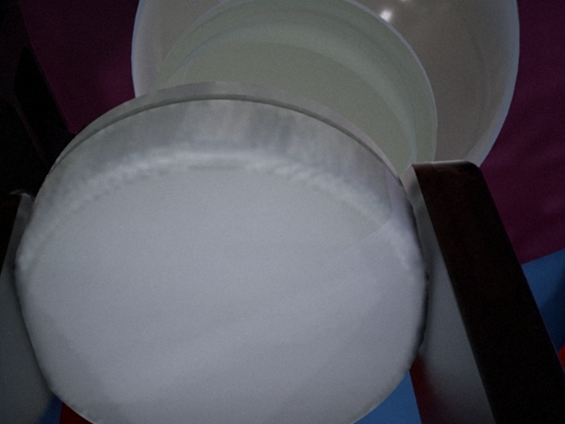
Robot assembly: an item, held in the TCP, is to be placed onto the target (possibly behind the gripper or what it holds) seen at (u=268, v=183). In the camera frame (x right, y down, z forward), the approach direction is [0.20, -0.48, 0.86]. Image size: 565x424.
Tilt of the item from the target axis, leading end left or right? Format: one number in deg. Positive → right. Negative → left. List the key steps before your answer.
Leading end at (224, 252)
10 mm back along its center line: (221, 317)
If it were straight, that would be at (200, 306)
The difference has a component of 23.6 px right
At about 10.63 px/mm, that's 23.6 / 10.63 = 2.2 mm
Its back end leans asin(2.2 / 10) = 13° that way, so its leading end points left
=> -13
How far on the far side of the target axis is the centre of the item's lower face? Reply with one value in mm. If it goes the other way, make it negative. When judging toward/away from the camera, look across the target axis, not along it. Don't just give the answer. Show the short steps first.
Leading end at (224, 252), target at (268, 183)
Gap along the axis ≈ 16.8 mm
Pushed straight on, it lands at (254, 182)
Its miss has a component of 4.5 px away from the camera
Scale that way ≈ 7.26 px/mm
Offset = 4.5 / 7.26 = 0.6 mm
=> 0.6
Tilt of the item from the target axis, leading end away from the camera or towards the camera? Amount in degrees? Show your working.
Leading end at (224, 252)
10 mm back along its center line: (221, 317)
If it were straight, that would be at (200, 306)
The difference has a component of 4.2 px away from the camera
At about 8.48 px/mm, that's 4.2 / 8.48 = 0.5 mm
Its back end leans asin(0.5 / 10) = 3° that way, so its leading end points towards the camera
=> Towards, 3°
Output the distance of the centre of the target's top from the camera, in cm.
9.8 cm
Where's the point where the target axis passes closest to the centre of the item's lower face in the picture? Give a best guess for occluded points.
(240, 253)
